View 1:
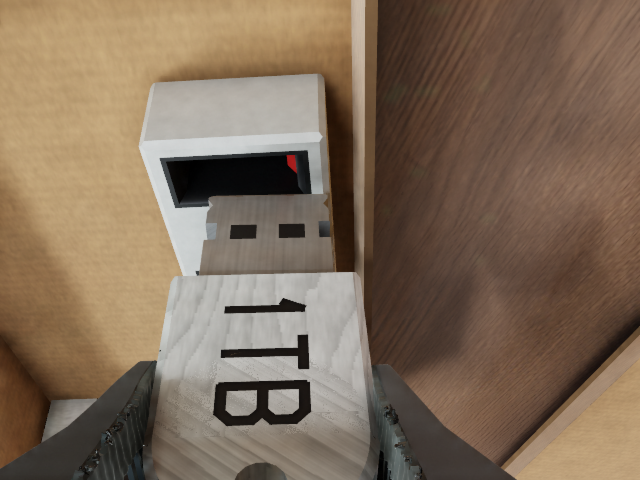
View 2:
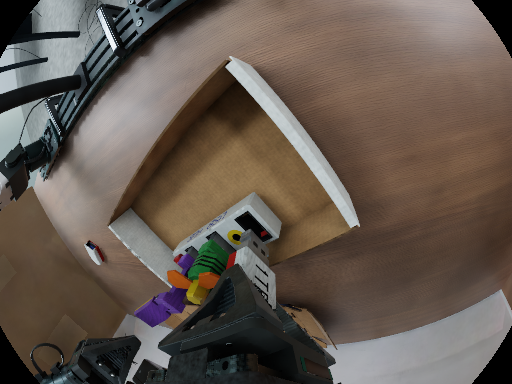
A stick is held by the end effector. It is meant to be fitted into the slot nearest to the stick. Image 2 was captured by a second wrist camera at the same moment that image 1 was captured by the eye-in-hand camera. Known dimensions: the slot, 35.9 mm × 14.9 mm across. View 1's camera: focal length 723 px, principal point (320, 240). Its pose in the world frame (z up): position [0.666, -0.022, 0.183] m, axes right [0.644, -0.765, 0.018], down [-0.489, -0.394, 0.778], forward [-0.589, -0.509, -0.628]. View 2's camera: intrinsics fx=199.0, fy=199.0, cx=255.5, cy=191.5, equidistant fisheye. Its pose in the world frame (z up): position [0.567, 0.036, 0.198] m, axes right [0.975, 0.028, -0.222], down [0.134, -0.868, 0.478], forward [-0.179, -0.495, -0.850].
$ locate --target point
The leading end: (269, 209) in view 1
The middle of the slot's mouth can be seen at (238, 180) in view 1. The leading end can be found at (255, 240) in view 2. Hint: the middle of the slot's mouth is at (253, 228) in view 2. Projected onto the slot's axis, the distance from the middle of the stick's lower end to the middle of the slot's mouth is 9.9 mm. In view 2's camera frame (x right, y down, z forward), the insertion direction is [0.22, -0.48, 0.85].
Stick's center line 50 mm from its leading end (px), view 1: (266, 335)
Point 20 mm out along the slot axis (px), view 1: (234, 231)
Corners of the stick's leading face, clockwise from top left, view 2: (241, 233), (250, 227), (268, 247), (259, 252)
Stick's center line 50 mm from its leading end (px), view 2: (252, 274)
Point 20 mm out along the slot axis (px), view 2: (249, 240)
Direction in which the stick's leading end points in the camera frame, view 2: [0.05, -0.40, 0.92]
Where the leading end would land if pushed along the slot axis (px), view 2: (257, 234)
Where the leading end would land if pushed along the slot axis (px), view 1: (270, 185)

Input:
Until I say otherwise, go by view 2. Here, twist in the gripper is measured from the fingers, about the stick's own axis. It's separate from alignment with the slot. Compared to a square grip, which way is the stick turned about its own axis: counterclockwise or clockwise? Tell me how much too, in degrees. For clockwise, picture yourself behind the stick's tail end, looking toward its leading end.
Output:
0°

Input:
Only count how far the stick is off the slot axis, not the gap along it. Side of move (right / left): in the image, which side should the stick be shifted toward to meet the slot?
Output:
Left

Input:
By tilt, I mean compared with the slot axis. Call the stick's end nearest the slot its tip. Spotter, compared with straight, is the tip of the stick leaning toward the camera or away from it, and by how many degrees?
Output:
Away from the camera, 8°

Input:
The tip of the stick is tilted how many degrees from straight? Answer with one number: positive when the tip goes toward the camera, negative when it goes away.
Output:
-8°

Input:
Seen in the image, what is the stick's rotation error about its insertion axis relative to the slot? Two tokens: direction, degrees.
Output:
clockwise 4

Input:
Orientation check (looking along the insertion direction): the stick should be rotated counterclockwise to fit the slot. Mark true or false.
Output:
True

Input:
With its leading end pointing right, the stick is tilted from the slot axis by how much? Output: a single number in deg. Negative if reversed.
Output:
-8

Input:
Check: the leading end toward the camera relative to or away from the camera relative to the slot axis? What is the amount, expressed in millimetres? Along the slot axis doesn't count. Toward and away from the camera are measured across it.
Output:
Away, 7.5 mm

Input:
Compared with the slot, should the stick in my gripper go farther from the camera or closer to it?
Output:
It should go closer to the camera.
